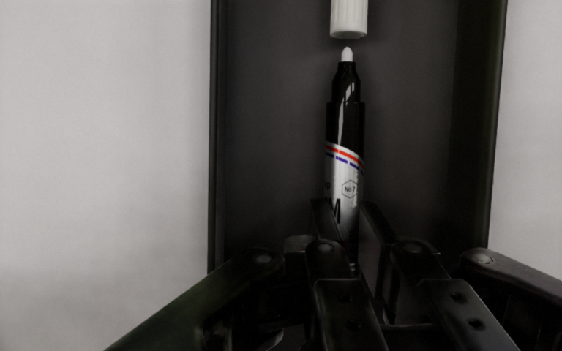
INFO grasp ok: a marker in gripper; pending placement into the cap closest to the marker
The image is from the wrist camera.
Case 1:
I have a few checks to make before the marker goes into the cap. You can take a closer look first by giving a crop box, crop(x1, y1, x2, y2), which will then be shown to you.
crop(280, 0, 420, 140)
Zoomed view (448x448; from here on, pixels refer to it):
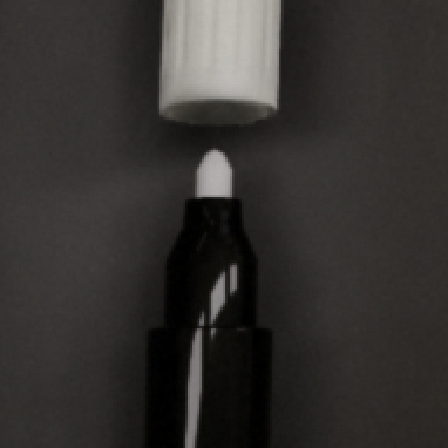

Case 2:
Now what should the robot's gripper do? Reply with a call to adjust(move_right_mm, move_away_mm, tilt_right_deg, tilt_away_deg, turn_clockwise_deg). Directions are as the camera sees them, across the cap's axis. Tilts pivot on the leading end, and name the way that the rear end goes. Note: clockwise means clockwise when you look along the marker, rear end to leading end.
adjust(0.2, -1.5, -1, 0, 0)
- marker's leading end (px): (214, 149)
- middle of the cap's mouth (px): (217, 114)
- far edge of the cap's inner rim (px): (217, 125)
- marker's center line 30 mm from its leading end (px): (208, 404)
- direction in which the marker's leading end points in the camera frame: [0.01, -0.99, -0.10]
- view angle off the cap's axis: 78 deg
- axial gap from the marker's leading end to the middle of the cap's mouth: 3.7 mm
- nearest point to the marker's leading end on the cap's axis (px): (216, 146)
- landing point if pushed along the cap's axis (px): (215, 117)
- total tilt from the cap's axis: 1 deg
